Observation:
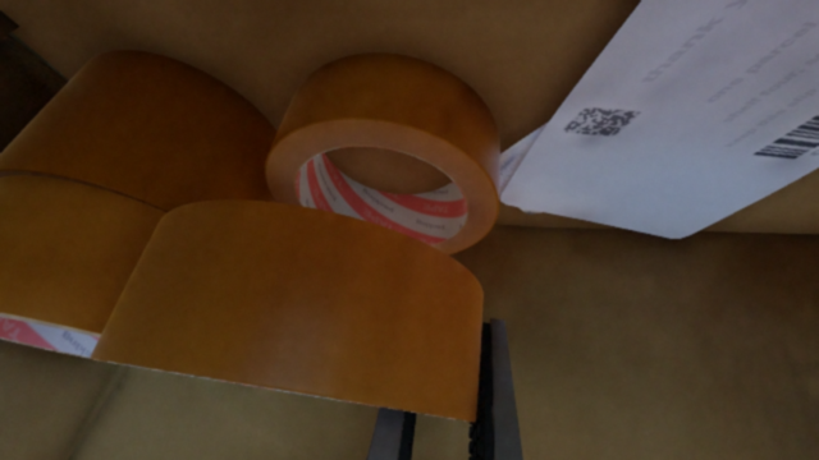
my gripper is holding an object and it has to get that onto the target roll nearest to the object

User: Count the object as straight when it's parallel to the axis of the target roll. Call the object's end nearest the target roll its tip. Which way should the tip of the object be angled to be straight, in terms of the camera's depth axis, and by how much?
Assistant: Away from the camera, 4°
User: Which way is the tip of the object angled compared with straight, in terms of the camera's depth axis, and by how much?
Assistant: Toward the camera, 4°
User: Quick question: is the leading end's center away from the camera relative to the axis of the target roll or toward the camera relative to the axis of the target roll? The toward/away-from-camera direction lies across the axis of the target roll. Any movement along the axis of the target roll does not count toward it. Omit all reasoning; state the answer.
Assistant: Toward
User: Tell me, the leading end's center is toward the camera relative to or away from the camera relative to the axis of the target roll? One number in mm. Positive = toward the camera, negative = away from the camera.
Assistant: 16.1
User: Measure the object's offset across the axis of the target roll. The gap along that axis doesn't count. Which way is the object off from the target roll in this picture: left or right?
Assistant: left
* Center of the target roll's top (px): (381, 207)
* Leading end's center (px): (329, 279)
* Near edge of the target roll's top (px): (406, 124)
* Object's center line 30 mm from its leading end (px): (305, 374)
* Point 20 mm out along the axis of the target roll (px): (373, 247)
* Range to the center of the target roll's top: 16.2 cm
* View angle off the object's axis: 74°
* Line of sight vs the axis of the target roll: 57°
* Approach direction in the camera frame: [0.13, -0.85, 0.51]
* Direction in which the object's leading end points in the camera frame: [0.15, -0.88, 0.44]
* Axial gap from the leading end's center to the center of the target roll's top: 43.8 mm
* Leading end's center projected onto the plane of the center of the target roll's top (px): (355, 178)
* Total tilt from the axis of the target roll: 4°
